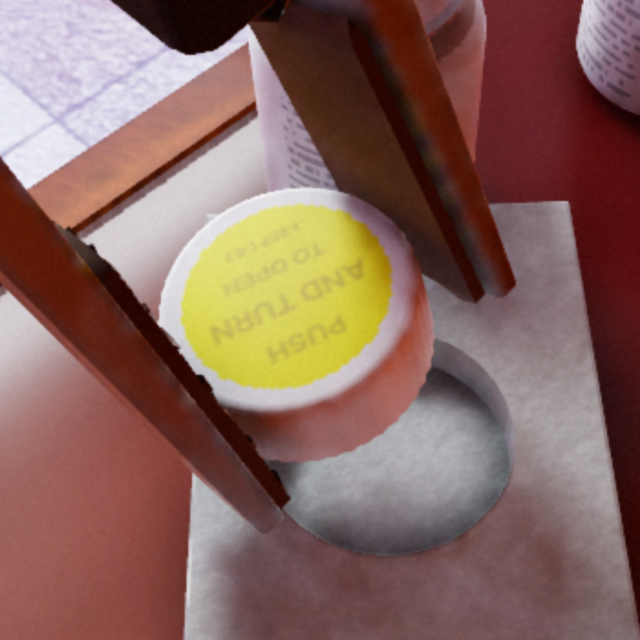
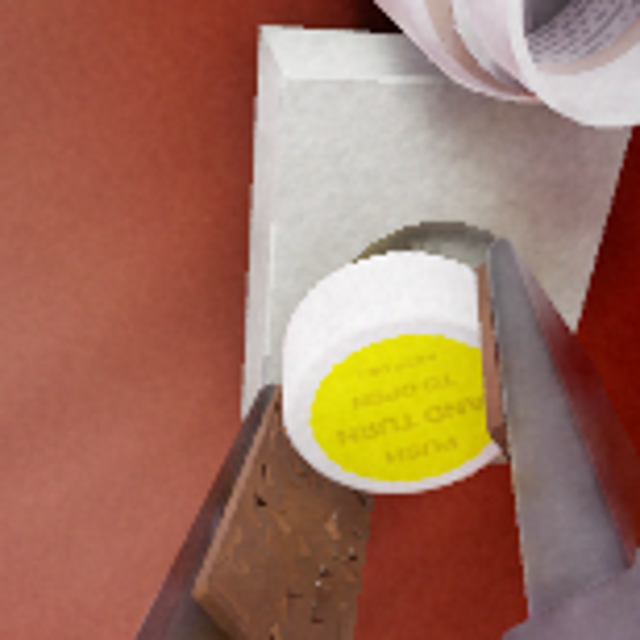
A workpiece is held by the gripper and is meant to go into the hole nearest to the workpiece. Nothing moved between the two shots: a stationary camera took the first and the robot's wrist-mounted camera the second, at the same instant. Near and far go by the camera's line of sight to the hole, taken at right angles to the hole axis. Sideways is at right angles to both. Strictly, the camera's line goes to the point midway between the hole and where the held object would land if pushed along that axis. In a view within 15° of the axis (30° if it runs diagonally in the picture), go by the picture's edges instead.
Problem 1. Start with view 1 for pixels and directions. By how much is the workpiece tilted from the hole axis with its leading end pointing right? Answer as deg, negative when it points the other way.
9
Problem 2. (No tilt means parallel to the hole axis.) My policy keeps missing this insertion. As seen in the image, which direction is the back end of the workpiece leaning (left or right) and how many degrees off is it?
Left, 9 degrees
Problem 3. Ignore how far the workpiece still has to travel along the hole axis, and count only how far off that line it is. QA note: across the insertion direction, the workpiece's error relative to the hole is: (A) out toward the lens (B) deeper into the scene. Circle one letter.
B
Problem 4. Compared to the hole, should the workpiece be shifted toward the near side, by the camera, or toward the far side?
Toward the near side, 6.2 mm.
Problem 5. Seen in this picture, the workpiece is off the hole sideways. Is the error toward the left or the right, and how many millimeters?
Toward the left, 11.0 mm
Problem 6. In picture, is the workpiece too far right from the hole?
No
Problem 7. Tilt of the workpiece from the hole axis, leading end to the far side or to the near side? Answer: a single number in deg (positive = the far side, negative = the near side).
3
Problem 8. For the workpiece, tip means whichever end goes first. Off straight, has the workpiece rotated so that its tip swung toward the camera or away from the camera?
Away from the camera
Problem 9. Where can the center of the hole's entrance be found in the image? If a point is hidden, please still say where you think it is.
(386, 435)
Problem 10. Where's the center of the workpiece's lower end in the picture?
(308, 345)
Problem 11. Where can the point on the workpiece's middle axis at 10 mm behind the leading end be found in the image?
(293, 311)
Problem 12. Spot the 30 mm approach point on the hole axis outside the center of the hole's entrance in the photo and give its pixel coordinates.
(385, 329)
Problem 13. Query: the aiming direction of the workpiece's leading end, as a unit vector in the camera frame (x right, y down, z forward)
[0.20, 0.51, 0.84]
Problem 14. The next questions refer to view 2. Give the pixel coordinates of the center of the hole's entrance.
(426, 314)
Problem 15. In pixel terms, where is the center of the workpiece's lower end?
(399, 347)
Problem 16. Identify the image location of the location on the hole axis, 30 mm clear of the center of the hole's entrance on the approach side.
(482, 420)
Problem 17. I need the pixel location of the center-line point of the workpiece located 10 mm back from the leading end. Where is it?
(406, 389)
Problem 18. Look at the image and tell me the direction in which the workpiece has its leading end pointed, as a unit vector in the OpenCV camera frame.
[-0.13, -0.53, 0.84]
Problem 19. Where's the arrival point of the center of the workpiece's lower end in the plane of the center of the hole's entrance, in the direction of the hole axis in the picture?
(373, 290)
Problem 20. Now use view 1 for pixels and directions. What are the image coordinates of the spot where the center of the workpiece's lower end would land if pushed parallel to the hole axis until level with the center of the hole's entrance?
(314, 404)
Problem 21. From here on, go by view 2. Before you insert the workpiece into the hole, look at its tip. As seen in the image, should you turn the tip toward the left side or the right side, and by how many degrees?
The left side, 10 degrees
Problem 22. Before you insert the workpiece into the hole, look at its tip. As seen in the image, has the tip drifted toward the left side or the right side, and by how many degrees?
The right side, 10 degrees
